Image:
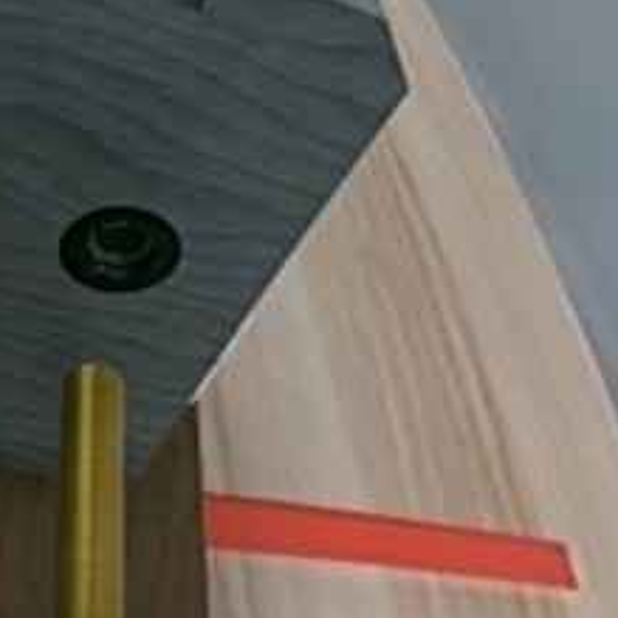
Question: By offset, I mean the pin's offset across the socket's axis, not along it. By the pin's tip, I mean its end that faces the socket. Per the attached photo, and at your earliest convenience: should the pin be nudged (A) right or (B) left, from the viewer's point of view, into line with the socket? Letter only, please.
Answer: A
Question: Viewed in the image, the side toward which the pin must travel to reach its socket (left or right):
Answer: Right
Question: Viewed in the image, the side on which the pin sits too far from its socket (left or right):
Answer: Left
